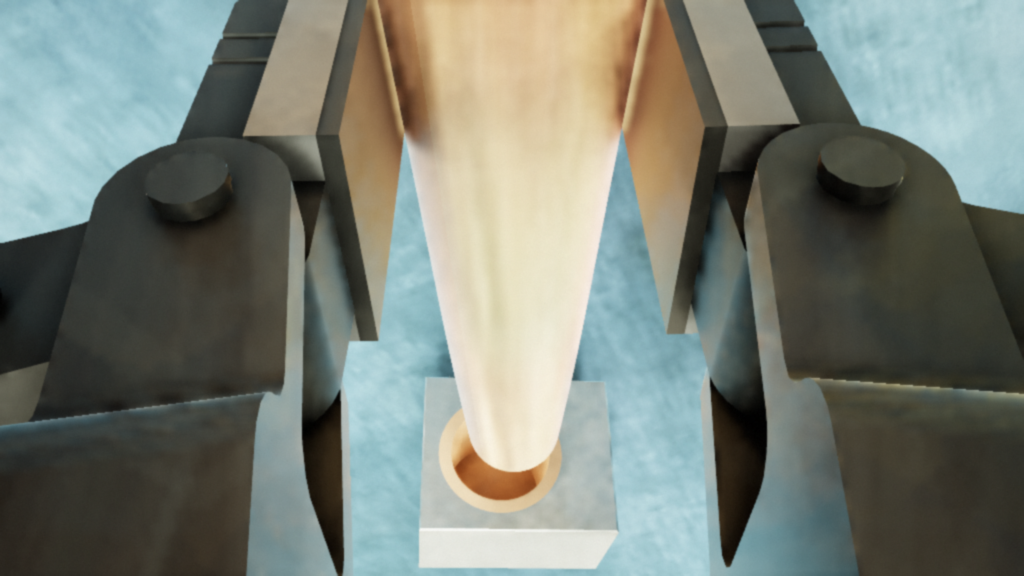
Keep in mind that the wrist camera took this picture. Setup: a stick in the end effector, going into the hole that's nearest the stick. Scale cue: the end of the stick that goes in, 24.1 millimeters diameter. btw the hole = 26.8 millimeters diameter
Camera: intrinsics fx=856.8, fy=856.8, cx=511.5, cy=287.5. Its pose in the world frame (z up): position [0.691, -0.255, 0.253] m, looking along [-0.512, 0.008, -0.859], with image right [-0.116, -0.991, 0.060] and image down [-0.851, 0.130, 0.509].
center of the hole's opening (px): (500, 452)
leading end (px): (513, 427)
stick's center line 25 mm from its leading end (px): (513, 398)
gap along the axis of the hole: 15.5 mm
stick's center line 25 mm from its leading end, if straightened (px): (523, 384)
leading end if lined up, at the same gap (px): (505, 429)
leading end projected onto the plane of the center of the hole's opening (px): (508, 450)

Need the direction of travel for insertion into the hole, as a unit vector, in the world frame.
[-0.88, 0.17, -0.45]

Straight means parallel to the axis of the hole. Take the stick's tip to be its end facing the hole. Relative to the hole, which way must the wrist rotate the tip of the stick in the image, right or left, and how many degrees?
Left, 3.6 degrees

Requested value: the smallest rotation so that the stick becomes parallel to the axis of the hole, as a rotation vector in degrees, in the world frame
[4, 8, -5]

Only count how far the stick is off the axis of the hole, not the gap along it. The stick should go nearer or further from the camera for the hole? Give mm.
Nearer, 1.0 mm.

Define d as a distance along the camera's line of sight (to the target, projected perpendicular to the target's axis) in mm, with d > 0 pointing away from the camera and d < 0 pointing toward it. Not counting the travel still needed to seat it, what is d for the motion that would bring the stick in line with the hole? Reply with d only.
-1.0

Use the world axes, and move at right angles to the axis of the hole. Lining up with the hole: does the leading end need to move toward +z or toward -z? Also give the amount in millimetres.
0.4 mm +z

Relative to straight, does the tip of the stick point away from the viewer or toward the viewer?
away

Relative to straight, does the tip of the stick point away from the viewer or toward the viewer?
away

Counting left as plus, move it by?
2.0 mm
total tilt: 10.1°
